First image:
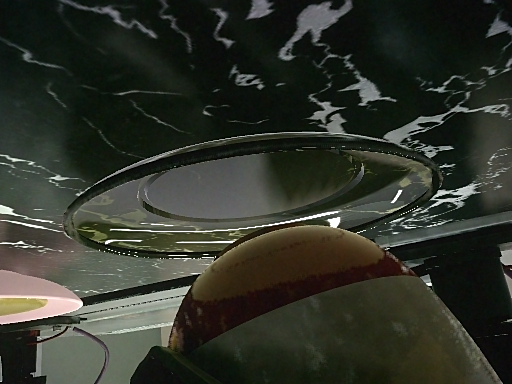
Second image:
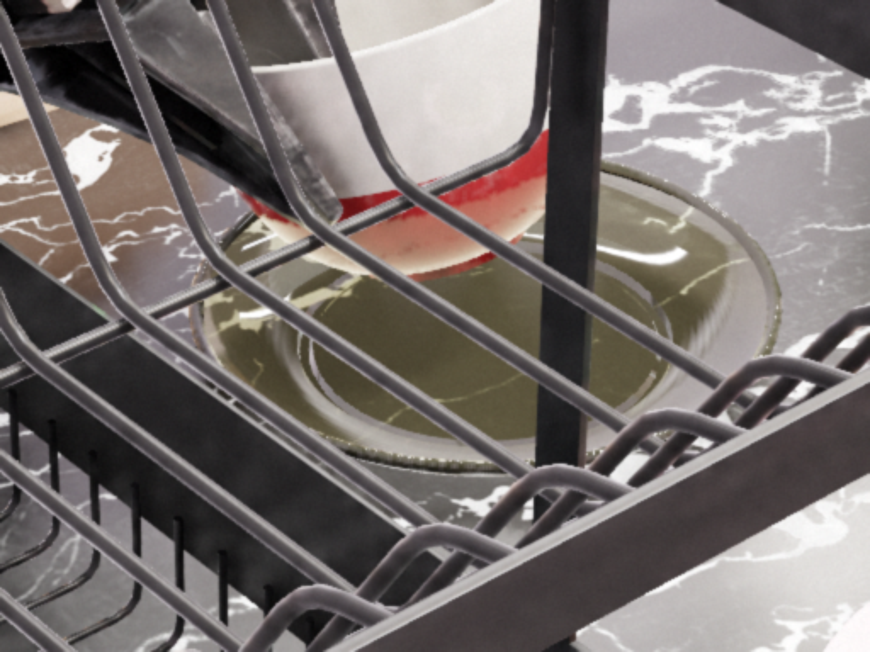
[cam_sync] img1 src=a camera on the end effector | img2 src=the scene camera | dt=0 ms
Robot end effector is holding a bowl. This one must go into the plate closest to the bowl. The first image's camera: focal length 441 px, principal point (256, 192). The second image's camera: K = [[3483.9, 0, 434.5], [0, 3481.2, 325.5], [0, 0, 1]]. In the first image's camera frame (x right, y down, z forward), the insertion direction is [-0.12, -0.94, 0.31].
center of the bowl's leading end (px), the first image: (264, 252)
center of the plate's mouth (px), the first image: (256, 222)
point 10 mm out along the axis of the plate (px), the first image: (259, 244)
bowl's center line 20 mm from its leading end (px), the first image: (281, 298)
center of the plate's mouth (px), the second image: (485, 293)
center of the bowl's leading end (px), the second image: (445, 244)
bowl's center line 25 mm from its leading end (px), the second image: (420, 157)
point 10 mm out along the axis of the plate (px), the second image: (485, 261)
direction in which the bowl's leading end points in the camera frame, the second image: [0.26, 0.89, 0.38]
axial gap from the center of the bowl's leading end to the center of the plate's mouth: 15.6 mm
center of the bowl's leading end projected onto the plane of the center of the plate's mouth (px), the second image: (445, 294)
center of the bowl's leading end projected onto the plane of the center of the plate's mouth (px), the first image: (259, 215)
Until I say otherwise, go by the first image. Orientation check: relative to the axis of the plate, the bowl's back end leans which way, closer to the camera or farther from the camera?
closer
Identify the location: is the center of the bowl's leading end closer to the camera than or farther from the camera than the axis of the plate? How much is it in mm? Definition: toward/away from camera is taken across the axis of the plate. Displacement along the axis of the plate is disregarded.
10.3 mm closer
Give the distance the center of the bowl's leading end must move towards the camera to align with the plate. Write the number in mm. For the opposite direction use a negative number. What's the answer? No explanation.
-10.3
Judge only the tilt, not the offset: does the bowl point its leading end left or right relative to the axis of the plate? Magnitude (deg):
12 degrees left
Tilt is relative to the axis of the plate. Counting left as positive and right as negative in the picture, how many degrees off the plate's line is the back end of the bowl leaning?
-12°
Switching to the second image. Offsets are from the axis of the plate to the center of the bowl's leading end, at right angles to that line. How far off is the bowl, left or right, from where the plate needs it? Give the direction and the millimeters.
10.5 mm left
